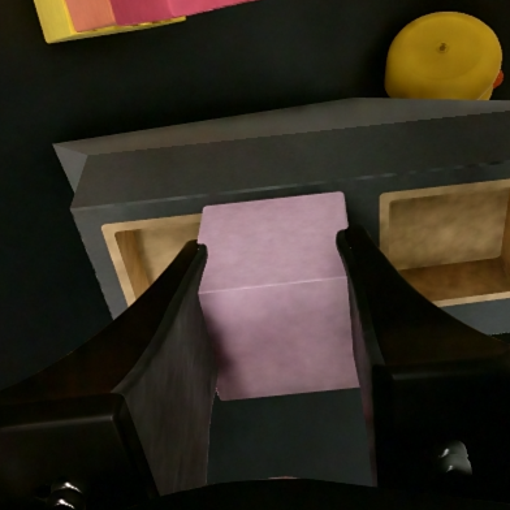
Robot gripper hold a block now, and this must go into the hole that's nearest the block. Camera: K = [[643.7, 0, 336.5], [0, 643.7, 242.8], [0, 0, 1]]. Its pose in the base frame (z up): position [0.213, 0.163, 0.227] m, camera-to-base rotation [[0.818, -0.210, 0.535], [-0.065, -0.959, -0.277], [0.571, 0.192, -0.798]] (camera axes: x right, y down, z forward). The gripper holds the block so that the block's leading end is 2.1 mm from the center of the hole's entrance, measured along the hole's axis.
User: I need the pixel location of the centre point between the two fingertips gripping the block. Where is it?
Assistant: [279, 269]

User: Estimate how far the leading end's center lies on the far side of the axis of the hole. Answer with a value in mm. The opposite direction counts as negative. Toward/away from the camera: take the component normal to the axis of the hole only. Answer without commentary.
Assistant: -11

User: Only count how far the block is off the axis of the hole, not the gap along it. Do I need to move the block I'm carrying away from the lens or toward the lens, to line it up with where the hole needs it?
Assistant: I need to move it away from the lens.

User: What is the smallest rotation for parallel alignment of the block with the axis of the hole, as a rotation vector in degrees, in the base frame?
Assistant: [1, 3, 2]

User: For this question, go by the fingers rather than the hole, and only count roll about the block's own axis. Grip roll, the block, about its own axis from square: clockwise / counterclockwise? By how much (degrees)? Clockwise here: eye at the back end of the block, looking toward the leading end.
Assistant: 1 deg counterclockwise

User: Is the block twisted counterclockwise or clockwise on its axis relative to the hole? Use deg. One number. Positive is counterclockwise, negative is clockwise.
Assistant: 2

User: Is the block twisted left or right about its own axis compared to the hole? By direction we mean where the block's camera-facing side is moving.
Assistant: Left

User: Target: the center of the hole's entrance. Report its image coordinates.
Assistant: [203, 279]

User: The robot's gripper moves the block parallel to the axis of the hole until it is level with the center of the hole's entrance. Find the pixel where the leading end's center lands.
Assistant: [281, 247]

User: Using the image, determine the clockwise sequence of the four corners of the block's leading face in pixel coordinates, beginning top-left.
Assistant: [201, 205], [343, 189], [353, 294], [228, 308]

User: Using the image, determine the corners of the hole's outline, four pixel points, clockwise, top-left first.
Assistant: [112, 231], [266, 214], [282, 320], [148, 336]

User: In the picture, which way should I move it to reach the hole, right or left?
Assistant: left

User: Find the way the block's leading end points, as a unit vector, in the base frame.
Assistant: [0.50, 0.36, -0.79]

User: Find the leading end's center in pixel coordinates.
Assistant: [282, 252]

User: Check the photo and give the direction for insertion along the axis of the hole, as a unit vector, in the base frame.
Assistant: [0.44, 0.40, -0.80]

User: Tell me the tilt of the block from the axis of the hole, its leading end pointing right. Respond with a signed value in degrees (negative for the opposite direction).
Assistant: 3

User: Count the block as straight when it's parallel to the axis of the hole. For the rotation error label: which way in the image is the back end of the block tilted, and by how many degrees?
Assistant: Left, 3°

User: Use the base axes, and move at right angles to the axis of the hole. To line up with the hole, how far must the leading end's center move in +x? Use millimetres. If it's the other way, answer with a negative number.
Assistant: -17

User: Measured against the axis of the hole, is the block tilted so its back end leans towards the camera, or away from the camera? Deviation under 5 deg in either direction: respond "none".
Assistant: none

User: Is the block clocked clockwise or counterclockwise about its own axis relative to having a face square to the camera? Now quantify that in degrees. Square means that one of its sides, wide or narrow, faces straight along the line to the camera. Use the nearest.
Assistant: 8 deg counterclockwise
